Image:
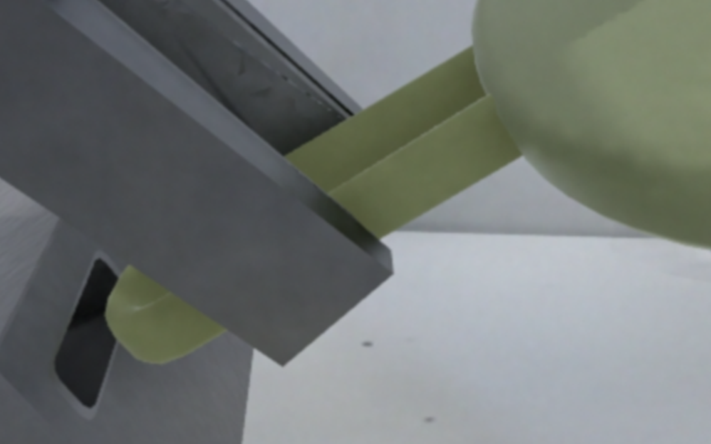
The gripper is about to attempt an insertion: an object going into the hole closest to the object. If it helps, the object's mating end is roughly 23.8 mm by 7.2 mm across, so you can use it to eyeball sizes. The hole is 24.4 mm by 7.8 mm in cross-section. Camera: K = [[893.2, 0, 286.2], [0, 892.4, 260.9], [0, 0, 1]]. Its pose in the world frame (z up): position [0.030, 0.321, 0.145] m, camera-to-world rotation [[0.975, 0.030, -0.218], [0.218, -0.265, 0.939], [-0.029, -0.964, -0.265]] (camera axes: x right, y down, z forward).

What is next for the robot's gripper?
Swing the object's tail end 5° toward the bottom of the picture, pivoting on its leading end. Then guide it straight in.
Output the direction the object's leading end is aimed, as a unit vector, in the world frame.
[-0.86, 0.02, -0.52]
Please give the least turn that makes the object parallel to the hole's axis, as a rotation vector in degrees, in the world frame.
[0, 5, 1]
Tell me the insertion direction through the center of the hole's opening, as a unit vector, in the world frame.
[-0.90, 0.00, -0.44]
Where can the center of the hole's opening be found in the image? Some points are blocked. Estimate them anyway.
[95, 328]
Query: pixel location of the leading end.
[121, 317]
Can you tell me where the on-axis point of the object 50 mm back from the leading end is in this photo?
[473, 109]
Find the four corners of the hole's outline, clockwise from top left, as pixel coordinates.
[98, 253], [131, 294], [92, 414], [50, 369]
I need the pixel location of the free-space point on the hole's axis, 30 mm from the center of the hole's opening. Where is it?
[299, 231]
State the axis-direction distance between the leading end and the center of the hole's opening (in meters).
0.0039 m
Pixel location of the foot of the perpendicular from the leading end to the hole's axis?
[120, 316]
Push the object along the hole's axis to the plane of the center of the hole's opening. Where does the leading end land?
[96, 328]
